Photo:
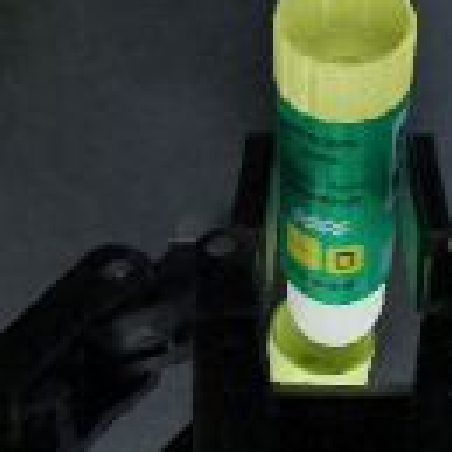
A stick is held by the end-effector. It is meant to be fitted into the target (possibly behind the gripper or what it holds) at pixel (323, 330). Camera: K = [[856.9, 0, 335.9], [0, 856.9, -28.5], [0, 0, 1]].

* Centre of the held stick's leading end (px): (334,305)
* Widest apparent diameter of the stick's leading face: 86 px
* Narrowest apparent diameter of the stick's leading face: 79 px
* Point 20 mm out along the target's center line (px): (333,279)
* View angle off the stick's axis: 31 degrees
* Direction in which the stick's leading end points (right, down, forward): [-0.02, 0.79, 0.61]
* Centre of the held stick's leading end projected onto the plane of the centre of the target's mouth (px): (330,326)
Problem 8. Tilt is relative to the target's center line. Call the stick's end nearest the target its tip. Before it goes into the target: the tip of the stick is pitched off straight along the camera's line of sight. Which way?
Away from the lens
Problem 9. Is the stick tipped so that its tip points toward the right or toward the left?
Its tip points toward the right.
